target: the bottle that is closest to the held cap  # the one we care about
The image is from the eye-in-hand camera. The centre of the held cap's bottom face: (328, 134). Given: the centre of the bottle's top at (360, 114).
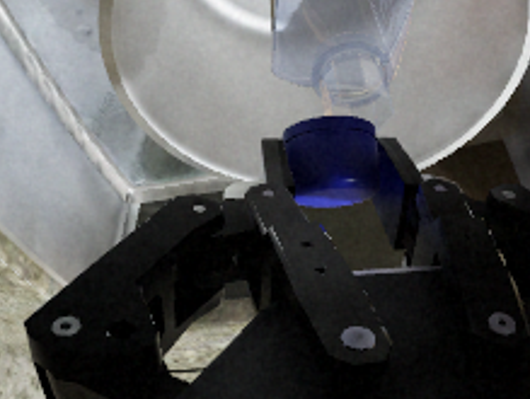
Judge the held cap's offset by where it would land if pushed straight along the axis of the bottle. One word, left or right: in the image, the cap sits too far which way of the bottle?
left

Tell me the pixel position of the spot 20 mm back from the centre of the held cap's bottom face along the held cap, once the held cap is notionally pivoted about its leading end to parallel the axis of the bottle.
(334, 181)

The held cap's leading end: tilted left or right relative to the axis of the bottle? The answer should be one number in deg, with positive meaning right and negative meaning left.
3

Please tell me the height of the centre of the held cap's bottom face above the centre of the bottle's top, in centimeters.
1.16 cm

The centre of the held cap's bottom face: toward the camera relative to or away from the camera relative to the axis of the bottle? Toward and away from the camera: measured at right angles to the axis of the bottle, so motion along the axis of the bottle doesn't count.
toward

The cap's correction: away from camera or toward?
Away from the camera.

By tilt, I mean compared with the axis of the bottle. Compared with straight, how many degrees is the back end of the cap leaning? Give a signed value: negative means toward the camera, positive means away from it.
+21°

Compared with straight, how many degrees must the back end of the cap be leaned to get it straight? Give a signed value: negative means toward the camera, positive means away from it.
-21°

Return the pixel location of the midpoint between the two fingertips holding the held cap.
(327, 161)

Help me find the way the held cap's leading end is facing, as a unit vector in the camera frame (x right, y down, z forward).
[0.01, -0.91, 0.42]

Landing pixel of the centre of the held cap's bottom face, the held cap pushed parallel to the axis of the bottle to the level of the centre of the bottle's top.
(325, 109)

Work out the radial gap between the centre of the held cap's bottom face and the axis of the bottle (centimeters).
1.30 cm
